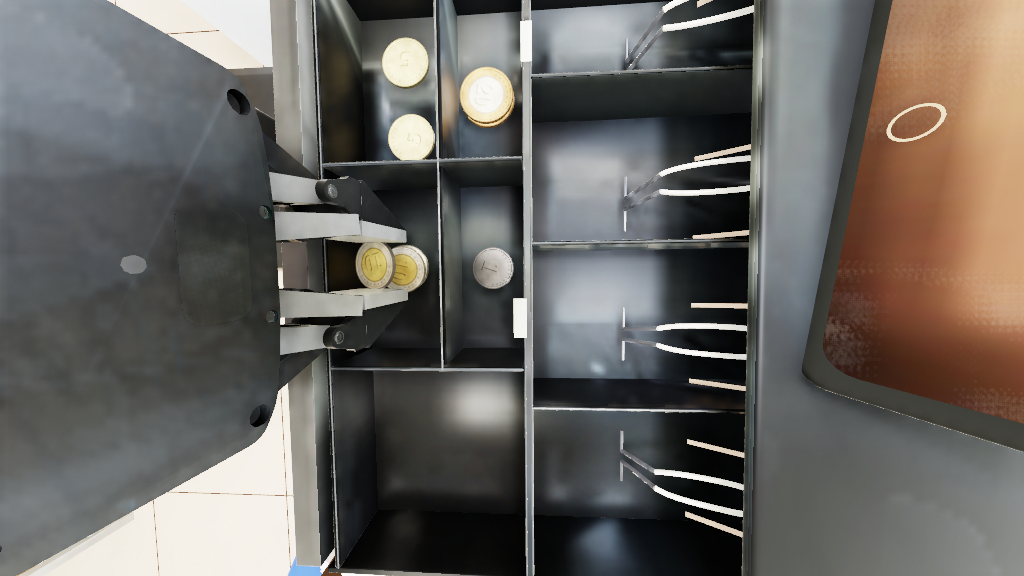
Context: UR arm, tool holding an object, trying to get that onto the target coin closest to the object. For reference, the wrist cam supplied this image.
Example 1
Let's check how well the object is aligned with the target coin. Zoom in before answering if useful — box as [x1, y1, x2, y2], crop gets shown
[330, 200, 470, 340]
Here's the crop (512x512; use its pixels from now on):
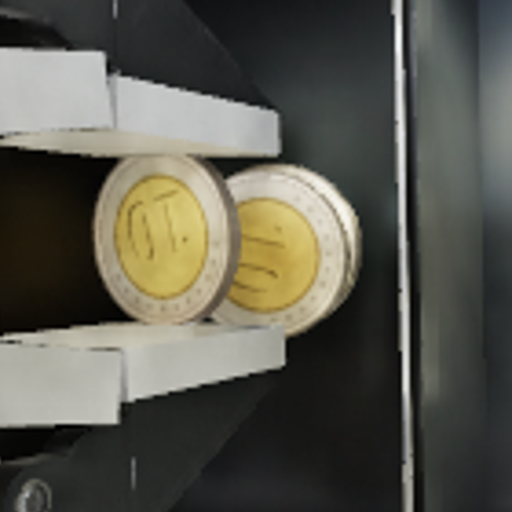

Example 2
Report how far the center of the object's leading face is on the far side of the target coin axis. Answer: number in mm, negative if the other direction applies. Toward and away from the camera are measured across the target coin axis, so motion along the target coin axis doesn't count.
8.9

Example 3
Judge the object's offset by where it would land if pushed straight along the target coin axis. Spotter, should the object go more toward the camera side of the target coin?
Yes

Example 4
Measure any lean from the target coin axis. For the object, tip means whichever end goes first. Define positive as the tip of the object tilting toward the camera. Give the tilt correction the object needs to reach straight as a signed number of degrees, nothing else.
-19

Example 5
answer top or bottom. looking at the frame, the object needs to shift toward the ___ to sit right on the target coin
bottom

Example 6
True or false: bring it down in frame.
True
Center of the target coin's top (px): (263, 255)
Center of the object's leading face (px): (170, 237)
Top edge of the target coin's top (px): (264, 169)
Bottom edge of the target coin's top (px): (261, 340)
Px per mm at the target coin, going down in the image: 6.3
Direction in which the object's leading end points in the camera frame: [0.38, -0.07, 0.92]
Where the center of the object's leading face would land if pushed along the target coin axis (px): (208, 239)
